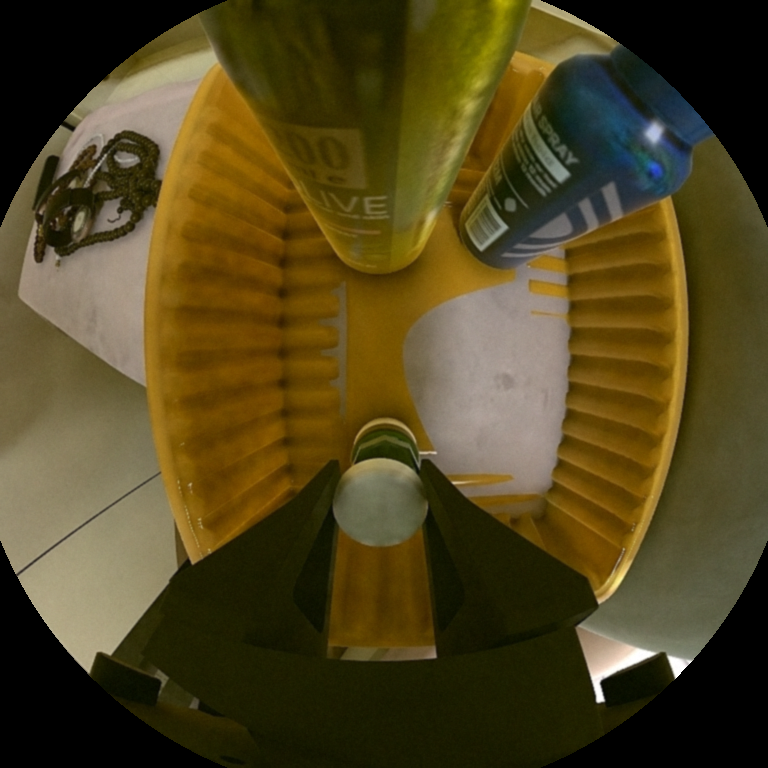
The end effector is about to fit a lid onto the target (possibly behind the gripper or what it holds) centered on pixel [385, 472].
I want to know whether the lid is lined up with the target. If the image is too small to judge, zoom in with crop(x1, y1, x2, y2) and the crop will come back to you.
crop(320, 390, 460, 530)
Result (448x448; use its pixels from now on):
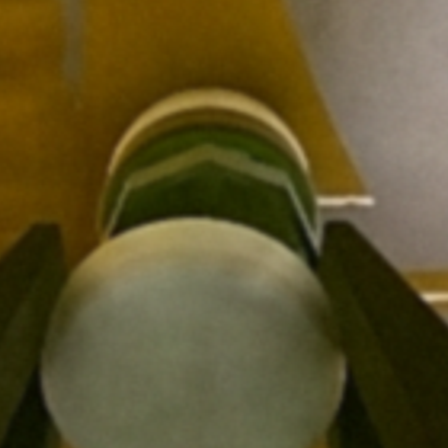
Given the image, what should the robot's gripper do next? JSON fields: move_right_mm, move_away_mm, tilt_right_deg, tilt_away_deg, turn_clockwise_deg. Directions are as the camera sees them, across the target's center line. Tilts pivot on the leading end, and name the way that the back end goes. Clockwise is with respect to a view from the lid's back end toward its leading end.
{"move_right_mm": 1.8, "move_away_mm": -5.4, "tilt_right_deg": 0, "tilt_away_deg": 0, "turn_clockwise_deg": 0}
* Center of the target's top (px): (209,263)
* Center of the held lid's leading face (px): (193,347)
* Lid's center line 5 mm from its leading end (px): (192,370)
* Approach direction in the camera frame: [0.00, -0.13, 0.99]
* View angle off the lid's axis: 30°
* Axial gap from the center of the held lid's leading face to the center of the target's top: 11.4 mm
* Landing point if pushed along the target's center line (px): (194,302)
